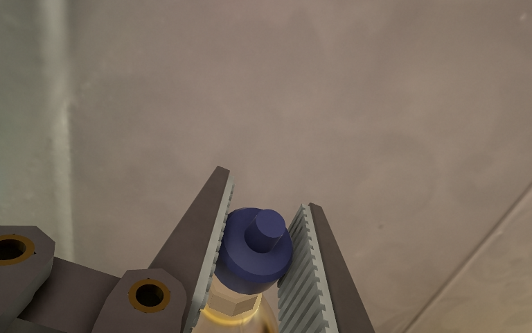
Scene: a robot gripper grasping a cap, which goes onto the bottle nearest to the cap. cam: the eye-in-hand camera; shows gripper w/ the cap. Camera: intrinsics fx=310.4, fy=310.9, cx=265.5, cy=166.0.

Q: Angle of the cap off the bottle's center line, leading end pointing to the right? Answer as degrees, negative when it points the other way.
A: -9

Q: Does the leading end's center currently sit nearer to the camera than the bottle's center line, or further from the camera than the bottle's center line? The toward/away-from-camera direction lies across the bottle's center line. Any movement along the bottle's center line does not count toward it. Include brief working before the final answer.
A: Leading end at (246, 255), bottle at (234, 276)
Gap along the axis ≈ 6.4 mm
Pushed straight on, it lands at (242, 268)
Its miss has a component of 9.4 px further from the camera
Scale that way ≈ 2.4 px/mm
Offset = 9.4 / 2.4 = 3.9 mm
Answer: further

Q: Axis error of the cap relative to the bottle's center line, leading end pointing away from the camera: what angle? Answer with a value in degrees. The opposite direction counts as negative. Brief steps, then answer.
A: Leading end at (246, 255)
20 mm back along its center line: (268, 226)
If it were straight, that would be at (261, 209)
The difference has a component of 11.5 px nearer to the camera
At about 2.18 px/mm, that's 11.5 / 2.18 = 5.3 mm
Its upper end leans asin(5.3 / 20) = 15° that way, so its leading end points further from the camera
Answer: 15

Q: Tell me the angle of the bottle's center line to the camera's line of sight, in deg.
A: 40
